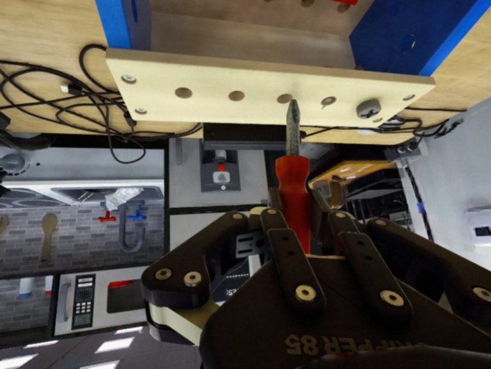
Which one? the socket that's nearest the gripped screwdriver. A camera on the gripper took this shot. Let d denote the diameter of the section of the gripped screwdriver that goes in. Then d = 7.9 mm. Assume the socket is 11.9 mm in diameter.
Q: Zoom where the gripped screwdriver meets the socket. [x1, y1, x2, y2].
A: [240, 60, 340, 160]
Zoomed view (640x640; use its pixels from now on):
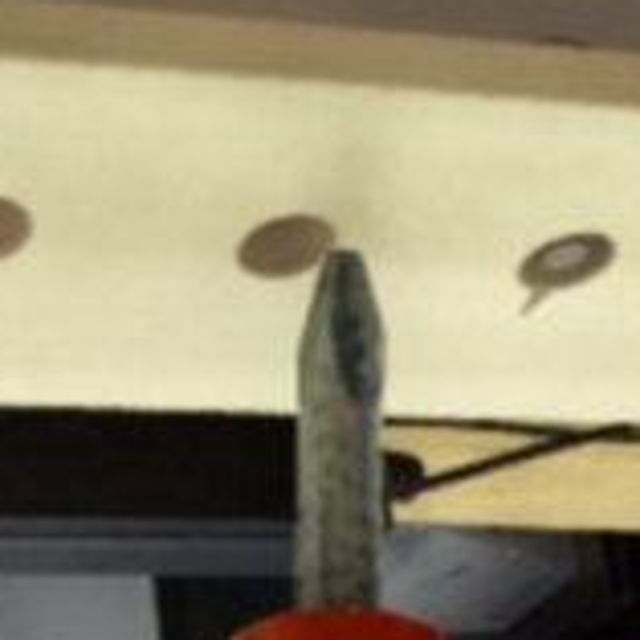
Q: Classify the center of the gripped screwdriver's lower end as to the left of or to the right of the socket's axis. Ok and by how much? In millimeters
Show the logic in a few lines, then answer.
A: Leading end at (343,256), socket at (286,248)
Gap along the axis ≈ 4.1 mm
Pushed straight in, it lands at (338,228)
Its miss has a component of 54.2 px to the right
Scale that way ≈ 8.06 px/mm
Offset = 54.2 / 8.06 = 6.7 mm
Answer: right, 6.7 mm
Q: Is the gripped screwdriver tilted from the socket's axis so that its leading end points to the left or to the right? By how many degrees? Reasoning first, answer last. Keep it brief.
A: Leading end at (343,256)
30 mm back along its center line: (339,474)
If it were straight, that would be at (378,472)
The difference has a component of 38.1 px to the left
At about 8.51 px/mm, that's 38.1 / 8.51 = 4.5 mm
Its back end leans asin(4.5 / 30) = 9° that way, so its leading end points to the right
Answer: right, 9°
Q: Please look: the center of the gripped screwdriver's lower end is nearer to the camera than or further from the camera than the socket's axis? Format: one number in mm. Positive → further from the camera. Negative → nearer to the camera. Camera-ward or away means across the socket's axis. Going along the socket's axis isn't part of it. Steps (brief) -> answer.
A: Leading end at (343,256), socket at (286,248)
Gap along the axis ≈ 4.1 mm
Pushed straight in, it lands at (338,228)
Its miss has a component of 7.2 px nearer to the camera
Scale that way ≈ 4.61 px/mm
Offset = 7.2 / 4.61 = 1.6 mm
Answer: -1.6
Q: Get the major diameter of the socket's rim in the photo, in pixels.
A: 96 px
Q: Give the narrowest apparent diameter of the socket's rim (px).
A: 55 px
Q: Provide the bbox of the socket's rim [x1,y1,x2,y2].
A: [239, 217, 334, 276]
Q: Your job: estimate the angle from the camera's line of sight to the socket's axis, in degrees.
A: 56°
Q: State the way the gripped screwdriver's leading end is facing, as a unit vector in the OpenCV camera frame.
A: [0.07, -0.97, 0.25]
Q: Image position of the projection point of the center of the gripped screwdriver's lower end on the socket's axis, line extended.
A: (291,276)
